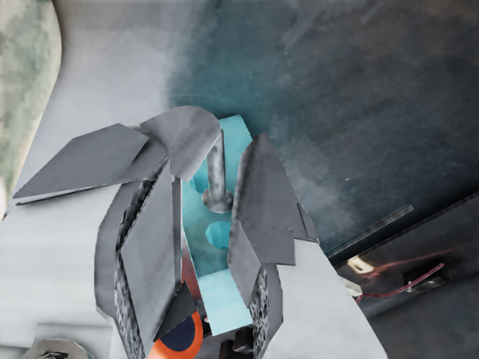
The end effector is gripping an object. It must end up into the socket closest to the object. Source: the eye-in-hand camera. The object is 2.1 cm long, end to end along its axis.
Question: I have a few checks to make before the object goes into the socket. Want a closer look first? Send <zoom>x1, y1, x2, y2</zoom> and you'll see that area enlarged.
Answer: <zoom>130, 110, 310, 290</zoom>
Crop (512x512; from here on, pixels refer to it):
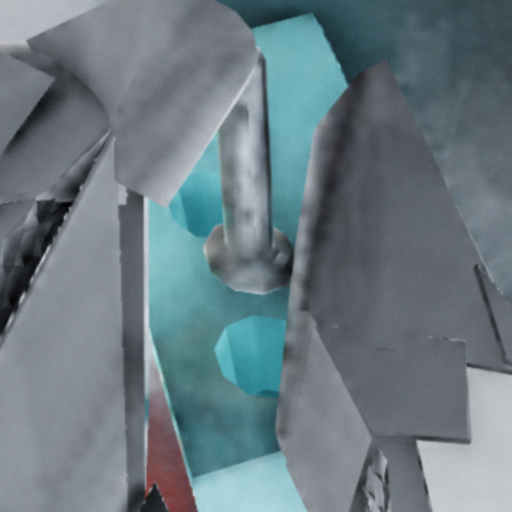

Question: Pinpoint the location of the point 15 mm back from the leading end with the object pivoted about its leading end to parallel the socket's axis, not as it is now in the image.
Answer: [230, 139]

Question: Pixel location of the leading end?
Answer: [250, 263]

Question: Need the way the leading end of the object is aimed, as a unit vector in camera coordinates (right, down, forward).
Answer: [0.01, 0.75, 0.66]

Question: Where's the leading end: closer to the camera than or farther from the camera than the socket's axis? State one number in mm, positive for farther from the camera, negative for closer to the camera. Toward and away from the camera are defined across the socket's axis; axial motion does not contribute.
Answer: 0

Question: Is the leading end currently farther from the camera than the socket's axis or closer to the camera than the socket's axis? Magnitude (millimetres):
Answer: 0 mm

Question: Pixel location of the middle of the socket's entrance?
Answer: [265, 355]

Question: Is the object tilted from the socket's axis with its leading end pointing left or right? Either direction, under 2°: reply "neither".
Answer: left

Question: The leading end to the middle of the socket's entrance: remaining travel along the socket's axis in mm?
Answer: 14 mm

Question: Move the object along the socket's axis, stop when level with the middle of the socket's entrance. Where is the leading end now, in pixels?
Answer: [266, 356]

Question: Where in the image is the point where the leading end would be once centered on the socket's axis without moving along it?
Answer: [250, 263]

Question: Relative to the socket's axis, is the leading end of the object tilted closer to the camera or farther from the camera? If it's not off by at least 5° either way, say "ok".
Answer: closer

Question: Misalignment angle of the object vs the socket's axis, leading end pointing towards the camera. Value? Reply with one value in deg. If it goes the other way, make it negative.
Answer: +8
